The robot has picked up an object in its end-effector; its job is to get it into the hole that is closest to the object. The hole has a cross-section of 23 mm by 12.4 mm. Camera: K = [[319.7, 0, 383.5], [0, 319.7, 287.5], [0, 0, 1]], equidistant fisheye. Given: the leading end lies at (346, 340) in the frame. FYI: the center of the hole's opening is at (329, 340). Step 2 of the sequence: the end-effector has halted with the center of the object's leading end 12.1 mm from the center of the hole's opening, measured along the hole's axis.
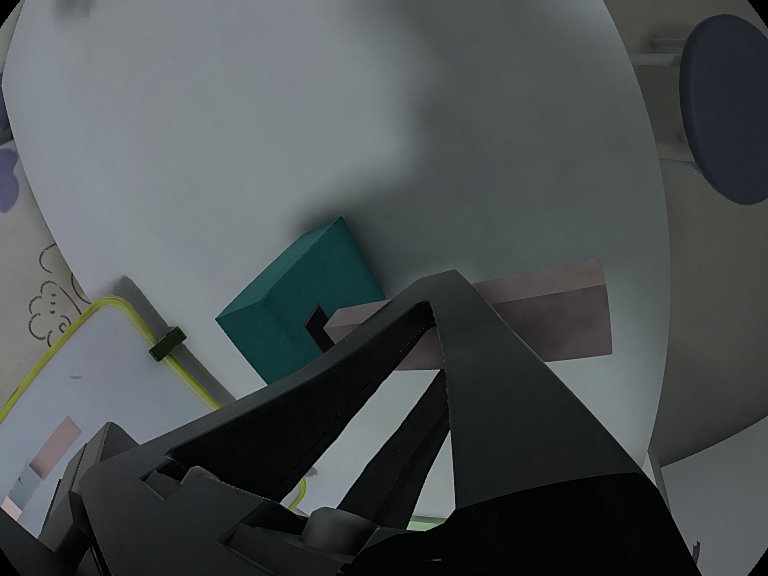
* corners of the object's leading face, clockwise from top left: (337, 308), (368, 351), (356, 371), (322, 328)
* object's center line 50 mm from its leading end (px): (498, 324)
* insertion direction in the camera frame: [-0.87, 0.27, 0.41]
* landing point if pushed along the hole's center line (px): (318, 347)
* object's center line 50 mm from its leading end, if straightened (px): (502, 300)
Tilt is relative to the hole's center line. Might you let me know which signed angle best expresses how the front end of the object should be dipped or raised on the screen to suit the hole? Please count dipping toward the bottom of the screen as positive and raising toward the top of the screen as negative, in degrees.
+6°
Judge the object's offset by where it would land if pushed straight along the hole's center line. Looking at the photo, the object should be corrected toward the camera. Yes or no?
No
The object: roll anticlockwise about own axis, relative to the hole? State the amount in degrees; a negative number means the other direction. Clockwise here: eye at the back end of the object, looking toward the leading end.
2
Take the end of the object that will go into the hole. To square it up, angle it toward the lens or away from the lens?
Toward the lens
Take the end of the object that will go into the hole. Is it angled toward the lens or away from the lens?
Away from the lens
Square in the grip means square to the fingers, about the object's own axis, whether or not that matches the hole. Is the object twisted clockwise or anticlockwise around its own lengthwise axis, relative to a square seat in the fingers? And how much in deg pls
anticlockwise, 1 degree
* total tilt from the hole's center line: 14 degrees
